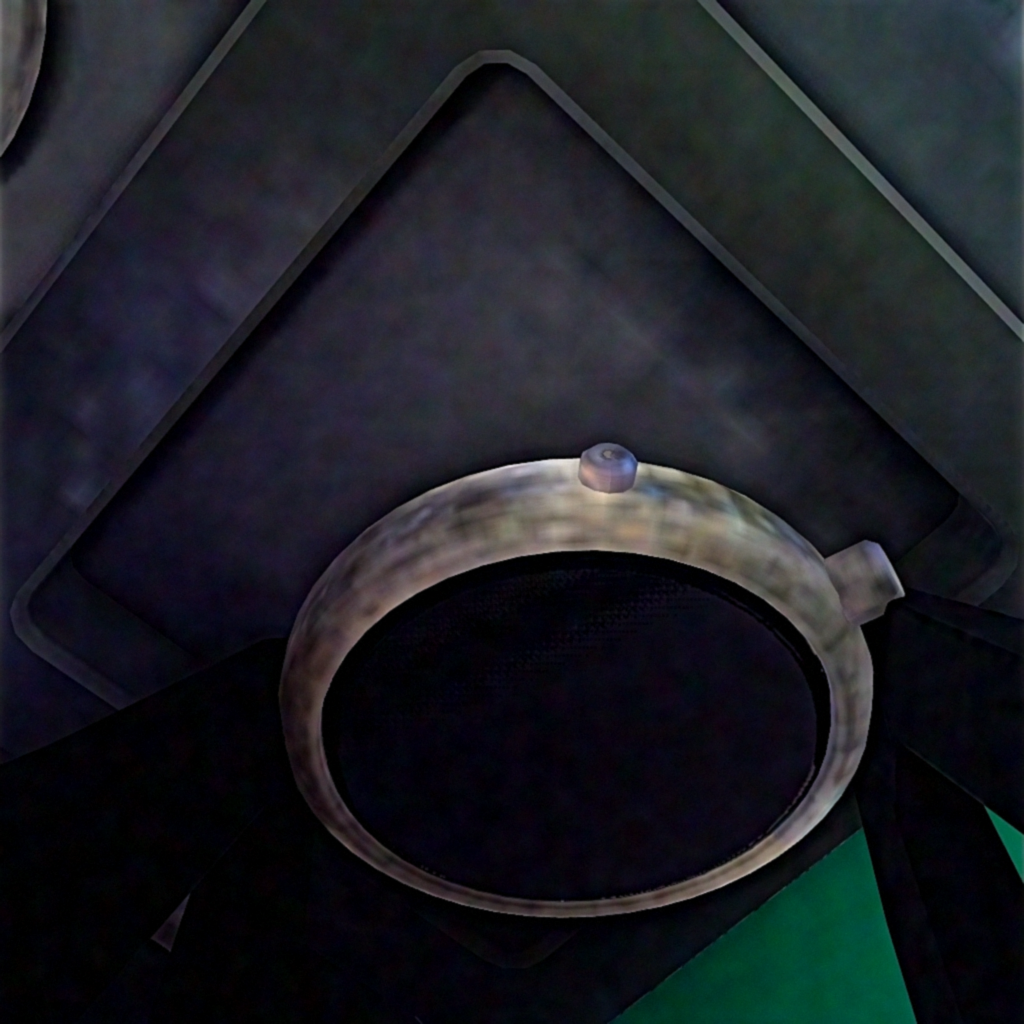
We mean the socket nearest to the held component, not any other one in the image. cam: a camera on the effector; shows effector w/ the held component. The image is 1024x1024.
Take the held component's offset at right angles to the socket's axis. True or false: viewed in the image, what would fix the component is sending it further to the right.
False
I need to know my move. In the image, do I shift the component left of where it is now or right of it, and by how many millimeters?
Left of it, 5.3 mm
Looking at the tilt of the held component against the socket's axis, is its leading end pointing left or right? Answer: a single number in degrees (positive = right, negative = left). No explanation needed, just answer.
-1
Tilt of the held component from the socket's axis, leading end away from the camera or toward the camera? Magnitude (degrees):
Toward, 12°
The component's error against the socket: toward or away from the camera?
Away
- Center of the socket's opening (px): (506, 589)
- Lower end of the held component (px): (571, 675)
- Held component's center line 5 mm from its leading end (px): (574, 721)
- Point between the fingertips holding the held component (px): (572, 681)
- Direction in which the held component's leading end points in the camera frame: [-0.01, -0.60, 0.80]
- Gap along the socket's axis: 8.6 mm
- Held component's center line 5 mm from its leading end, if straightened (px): (573, 710)
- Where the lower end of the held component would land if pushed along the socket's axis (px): (567, 622)
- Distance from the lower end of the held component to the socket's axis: 6.3 mm
